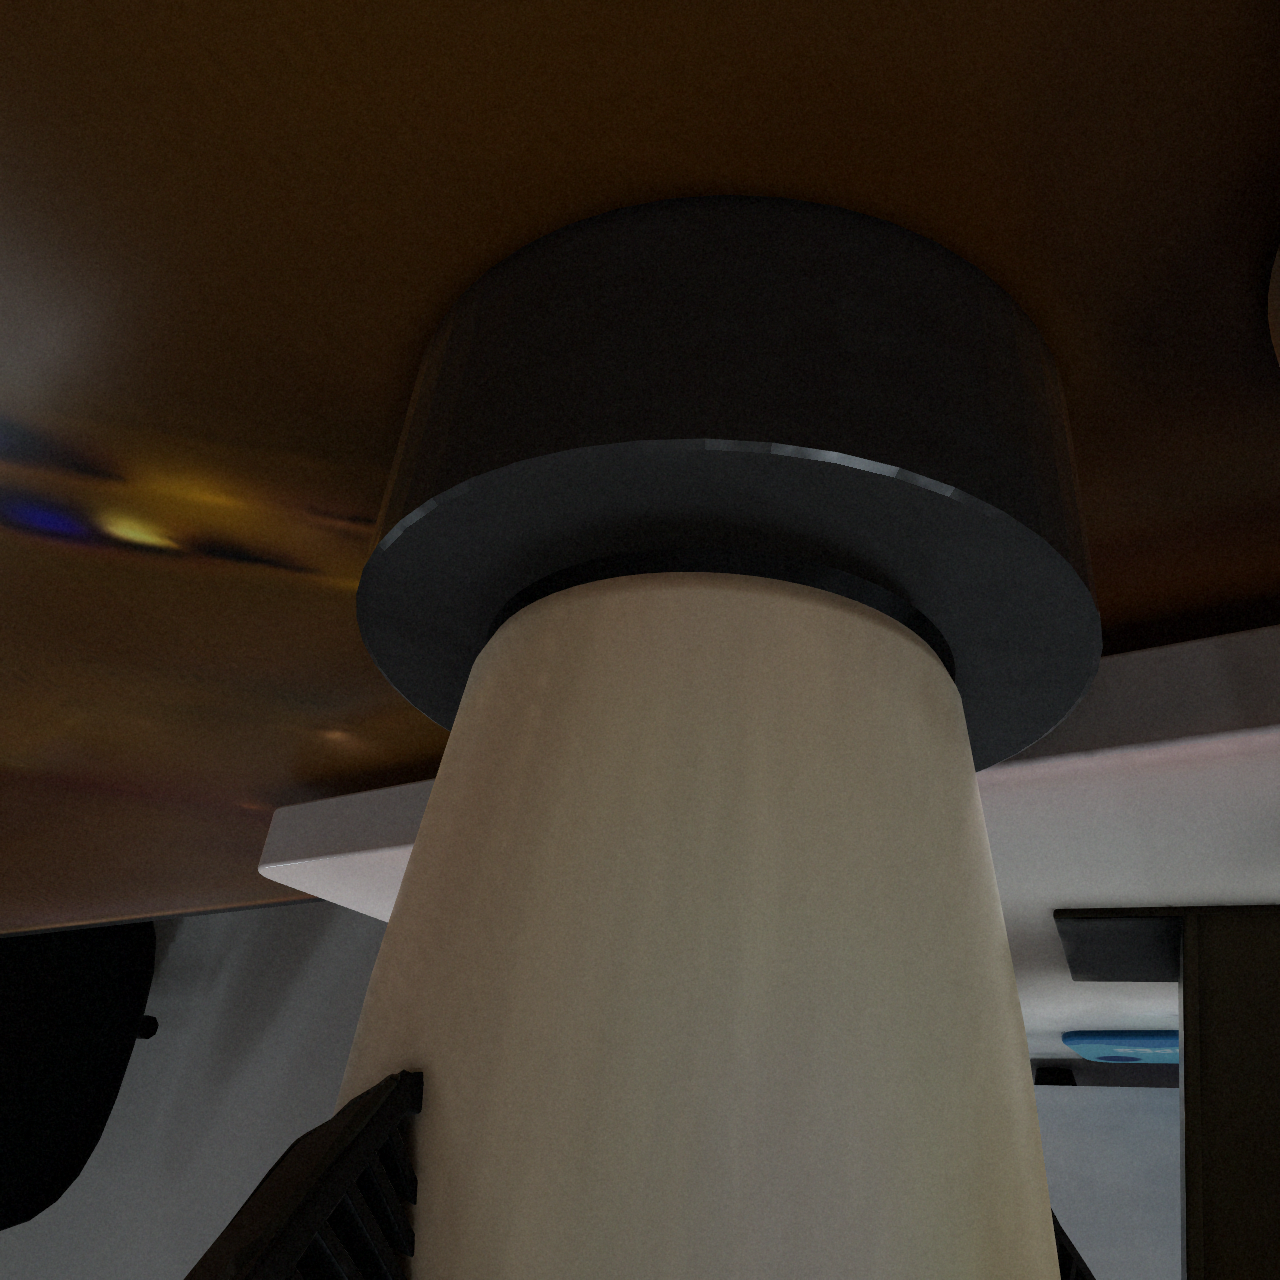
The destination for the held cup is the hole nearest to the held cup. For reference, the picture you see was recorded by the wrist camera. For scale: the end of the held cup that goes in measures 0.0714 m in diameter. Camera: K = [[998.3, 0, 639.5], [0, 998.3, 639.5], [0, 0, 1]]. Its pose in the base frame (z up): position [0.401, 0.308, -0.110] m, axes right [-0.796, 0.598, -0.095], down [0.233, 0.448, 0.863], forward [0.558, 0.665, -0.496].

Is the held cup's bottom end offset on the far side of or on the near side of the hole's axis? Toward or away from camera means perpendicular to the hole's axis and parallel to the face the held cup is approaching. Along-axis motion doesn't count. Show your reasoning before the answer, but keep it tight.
Leading end at x=712, y=686, hole at x=714, y=682
Gap along the axis ≈ 8.5 mm
Pushed straight in, it lands at x=715, y=635
Its miss has a component of 46.2 px to the near side
Scale that way ≈ 3.15 px/mm
Offset = 46.2 / 3.15 = 14.7 mm
=> near side
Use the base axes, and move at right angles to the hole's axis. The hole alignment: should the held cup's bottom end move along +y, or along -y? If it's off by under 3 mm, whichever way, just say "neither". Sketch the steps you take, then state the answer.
Move right ≈ 0.3 mm, along [-0.82, 0.57, 0.00]
Move to the far side ≈ 14.7 mm, along [0.57, 0.82, 0.00]
y: 0.3 × 0.57 + 14.7 × 0.82 = 12.2 mm
=> +y
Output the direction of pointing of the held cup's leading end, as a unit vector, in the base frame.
[-0.01, -0.02, -1.00]
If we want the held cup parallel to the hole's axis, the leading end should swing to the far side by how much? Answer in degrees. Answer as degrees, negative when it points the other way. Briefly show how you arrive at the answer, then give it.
If it were straight, the held cup would be seen about 63° from end-on
It's seen about 64° from end-on
Its rear end leans 64 - 63 = 1° to the far side, so its leading end points to the near side
=> +1
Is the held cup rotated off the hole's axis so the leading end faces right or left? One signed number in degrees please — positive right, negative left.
0
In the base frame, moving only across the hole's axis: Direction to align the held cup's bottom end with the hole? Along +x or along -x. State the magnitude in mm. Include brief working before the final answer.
Move right ≈ 0.3 mm, along [-0.82, 0.57, 0.00]
Move to the far side ≈ 14.7 mm, along [0.57, 0.82, 0.00]
x: 0.3 × -0.82 + 14.7 × 0.57 = 8.1 mm
=> +x, 8.1 mm
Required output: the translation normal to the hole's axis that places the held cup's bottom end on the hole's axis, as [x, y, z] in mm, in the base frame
[8.2, 12.2, 0.0]
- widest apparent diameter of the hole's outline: 470 px
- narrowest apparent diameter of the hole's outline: 222 px
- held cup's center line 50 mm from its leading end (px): x=687, y=1061
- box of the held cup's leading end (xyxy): [487, 561, 948, 771]
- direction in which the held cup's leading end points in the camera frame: [0.09, -0.87, 0.48]
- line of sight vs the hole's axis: 62°
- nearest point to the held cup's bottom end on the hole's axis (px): x=711, y=730
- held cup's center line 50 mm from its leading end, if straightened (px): x=687, y=1060
